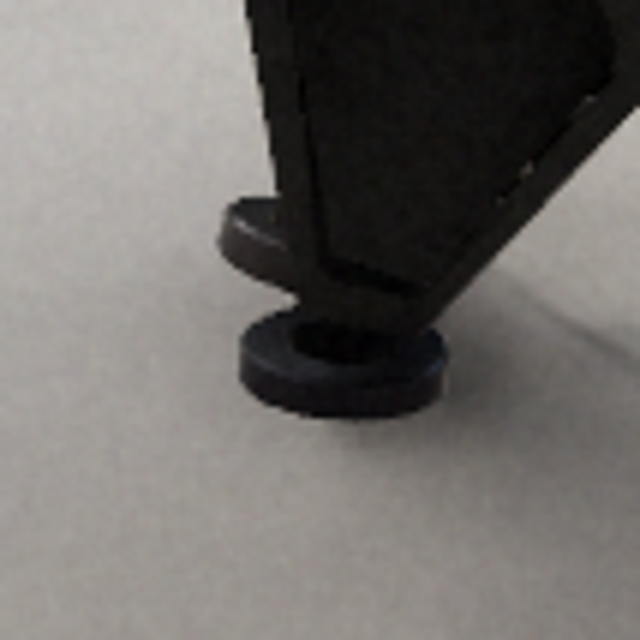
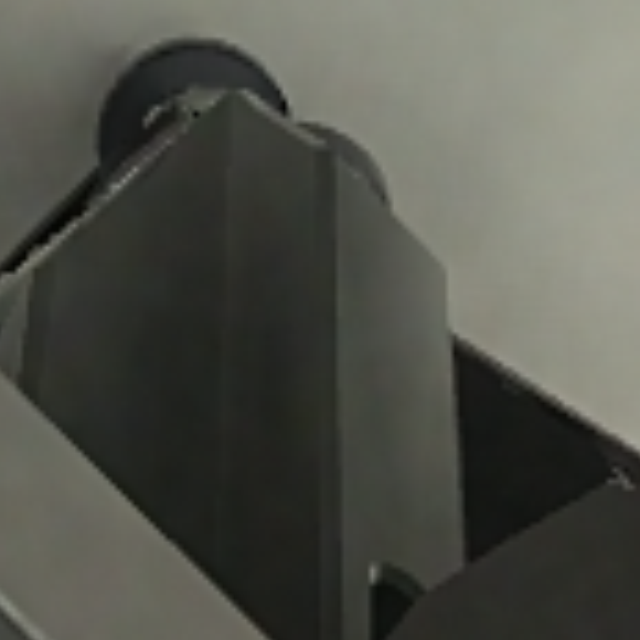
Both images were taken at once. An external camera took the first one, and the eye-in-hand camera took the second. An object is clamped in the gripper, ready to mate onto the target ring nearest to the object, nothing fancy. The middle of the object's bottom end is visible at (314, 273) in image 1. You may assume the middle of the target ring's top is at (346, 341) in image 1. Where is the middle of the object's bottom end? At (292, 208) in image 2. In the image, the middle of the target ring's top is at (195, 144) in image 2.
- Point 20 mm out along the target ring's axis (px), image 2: (217, 269)
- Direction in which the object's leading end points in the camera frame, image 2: [0.07, -0.30, 0.95]
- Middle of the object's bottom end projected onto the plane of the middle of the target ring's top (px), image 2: (290, 201)
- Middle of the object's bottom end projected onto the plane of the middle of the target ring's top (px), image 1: (312, 296)
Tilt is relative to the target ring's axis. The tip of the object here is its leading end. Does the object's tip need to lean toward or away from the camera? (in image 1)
It needs to lean away from the camera.
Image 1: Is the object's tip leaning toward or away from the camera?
It's leaning toward the camera.
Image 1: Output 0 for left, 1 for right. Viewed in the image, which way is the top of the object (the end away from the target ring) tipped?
1
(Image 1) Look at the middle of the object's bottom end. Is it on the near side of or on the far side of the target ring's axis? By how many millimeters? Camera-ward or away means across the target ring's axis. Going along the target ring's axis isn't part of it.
5.1 mm to the far side
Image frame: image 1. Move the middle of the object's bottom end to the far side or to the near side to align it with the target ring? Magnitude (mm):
5.1 mm to the near side
